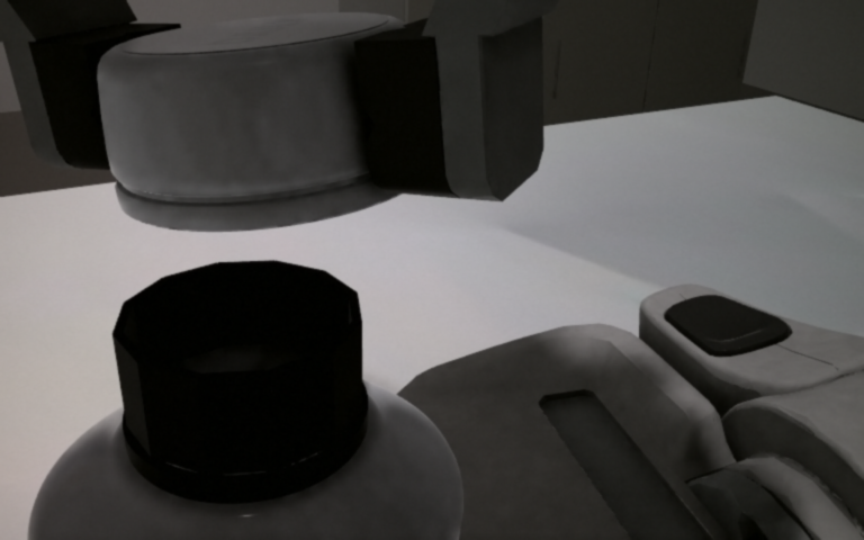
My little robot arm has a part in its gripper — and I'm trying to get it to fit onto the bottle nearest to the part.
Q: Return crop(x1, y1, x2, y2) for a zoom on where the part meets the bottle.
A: crop(0, 0, 530, 530)
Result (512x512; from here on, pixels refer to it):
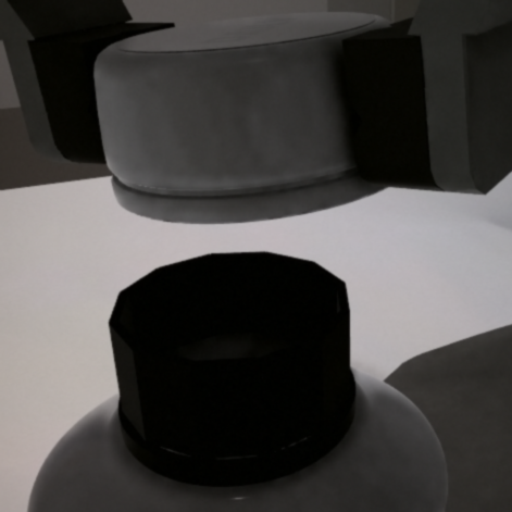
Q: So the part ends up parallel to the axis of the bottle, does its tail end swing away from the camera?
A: no
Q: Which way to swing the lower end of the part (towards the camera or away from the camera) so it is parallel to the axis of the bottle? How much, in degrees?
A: 5° away
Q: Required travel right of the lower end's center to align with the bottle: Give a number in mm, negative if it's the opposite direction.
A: -6
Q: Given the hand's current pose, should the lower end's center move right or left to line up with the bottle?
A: left
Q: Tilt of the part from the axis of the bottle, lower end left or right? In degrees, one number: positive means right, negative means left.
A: 6
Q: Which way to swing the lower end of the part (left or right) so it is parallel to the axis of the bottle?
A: left
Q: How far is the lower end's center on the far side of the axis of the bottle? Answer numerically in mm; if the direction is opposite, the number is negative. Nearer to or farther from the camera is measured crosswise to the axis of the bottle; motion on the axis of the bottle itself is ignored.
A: -2
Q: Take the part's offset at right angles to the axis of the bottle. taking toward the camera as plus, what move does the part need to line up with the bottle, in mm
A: -2 mm
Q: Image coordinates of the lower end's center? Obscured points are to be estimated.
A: (270, 173)
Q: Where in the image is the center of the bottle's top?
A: (233, 301)
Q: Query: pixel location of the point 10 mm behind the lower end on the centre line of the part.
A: (259, 99)
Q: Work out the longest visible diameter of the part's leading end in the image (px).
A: 304
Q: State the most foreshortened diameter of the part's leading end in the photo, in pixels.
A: 82
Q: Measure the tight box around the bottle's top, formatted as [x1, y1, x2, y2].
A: [109, 251, 349, 366]
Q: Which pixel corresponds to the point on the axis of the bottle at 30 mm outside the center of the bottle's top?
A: (217, 100)
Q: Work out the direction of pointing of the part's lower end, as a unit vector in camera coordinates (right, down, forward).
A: [0.08, 0.92, 0.39]
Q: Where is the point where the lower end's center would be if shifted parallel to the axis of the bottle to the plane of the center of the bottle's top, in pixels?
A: (277, 304)
